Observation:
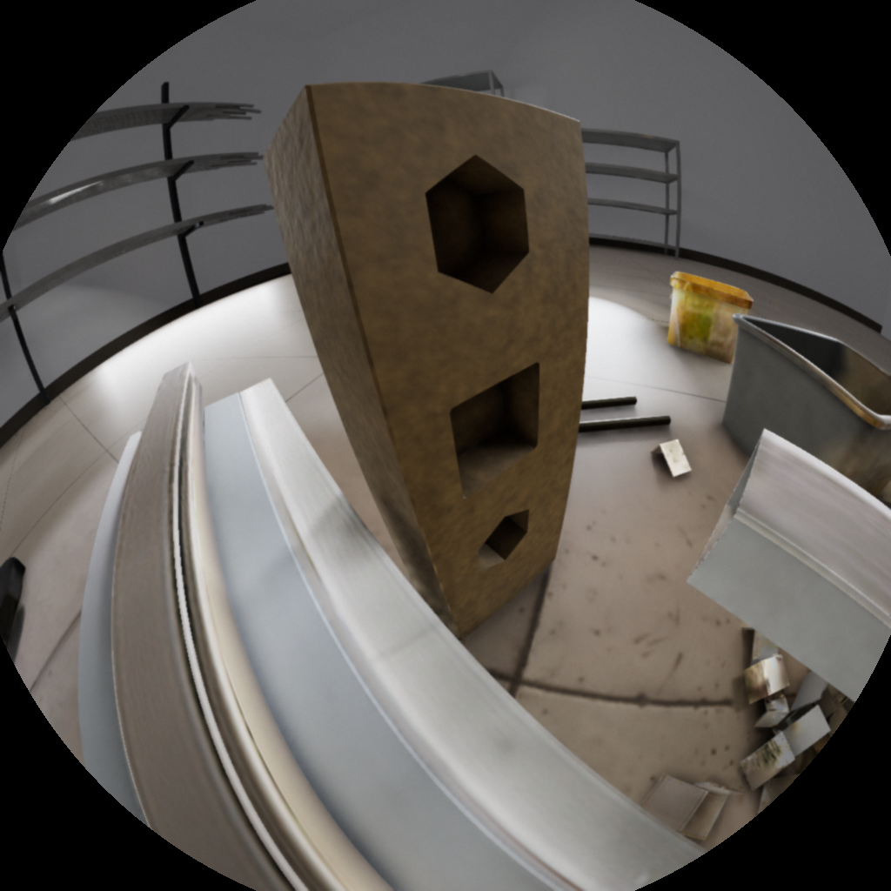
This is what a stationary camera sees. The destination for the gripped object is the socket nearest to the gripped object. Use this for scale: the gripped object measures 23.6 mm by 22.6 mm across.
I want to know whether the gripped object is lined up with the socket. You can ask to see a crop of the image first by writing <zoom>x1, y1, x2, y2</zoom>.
<zoom>401, 120, 891, 610</zoom>
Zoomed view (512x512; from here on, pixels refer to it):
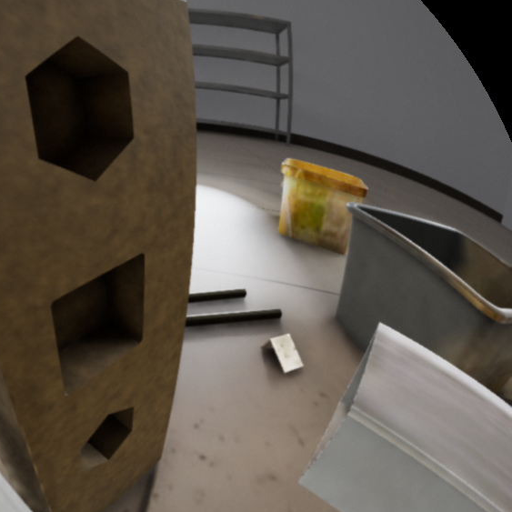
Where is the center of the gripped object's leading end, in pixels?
(343, 404)
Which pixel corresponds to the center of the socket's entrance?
(105, 325)
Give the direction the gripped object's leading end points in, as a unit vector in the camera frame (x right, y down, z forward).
[-0.59, -0.42, 0.68]
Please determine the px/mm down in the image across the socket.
4.2
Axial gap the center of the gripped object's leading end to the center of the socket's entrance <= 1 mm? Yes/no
No
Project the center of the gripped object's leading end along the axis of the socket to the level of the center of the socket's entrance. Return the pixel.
(125, 287)
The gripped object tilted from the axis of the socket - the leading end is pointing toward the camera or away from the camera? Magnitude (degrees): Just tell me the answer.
Away, 1.4°
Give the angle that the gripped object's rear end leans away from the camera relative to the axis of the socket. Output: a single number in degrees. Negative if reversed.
-1.4
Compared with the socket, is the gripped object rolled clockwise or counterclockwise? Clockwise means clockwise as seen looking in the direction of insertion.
Counterclockwise
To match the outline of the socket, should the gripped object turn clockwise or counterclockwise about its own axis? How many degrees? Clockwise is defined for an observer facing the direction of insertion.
Clockwise, 4.7°
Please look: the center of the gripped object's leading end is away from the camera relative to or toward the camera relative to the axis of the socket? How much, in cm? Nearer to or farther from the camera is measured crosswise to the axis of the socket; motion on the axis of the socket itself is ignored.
0.0 cm
